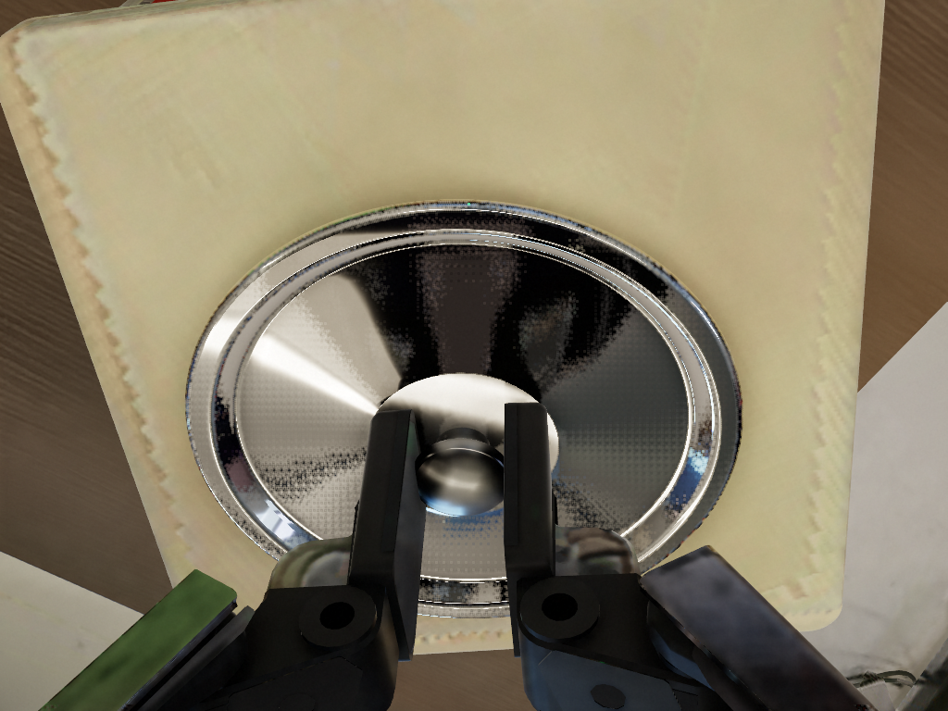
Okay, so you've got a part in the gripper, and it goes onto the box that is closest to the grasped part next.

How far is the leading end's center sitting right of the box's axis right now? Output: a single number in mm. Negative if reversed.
-0.9

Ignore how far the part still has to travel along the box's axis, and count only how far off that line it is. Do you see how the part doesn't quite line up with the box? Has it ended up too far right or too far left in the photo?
It's ended up too far left.

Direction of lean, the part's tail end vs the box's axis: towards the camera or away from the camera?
away

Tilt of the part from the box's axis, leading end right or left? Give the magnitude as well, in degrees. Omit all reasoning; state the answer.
1 deg left

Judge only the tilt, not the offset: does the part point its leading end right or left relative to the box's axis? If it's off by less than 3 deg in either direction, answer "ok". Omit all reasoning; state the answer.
ok
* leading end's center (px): x=463, y=430
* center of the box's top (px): x=472, y=377
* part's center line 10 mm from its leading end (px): x=461, y=469
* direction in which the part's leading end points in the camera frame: [0.02, -0.62, 0.78]
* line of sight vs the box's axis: 33 deg
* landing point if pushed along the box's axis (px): x=467, y=378
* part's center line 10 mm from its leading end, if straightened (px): x=461, y=464
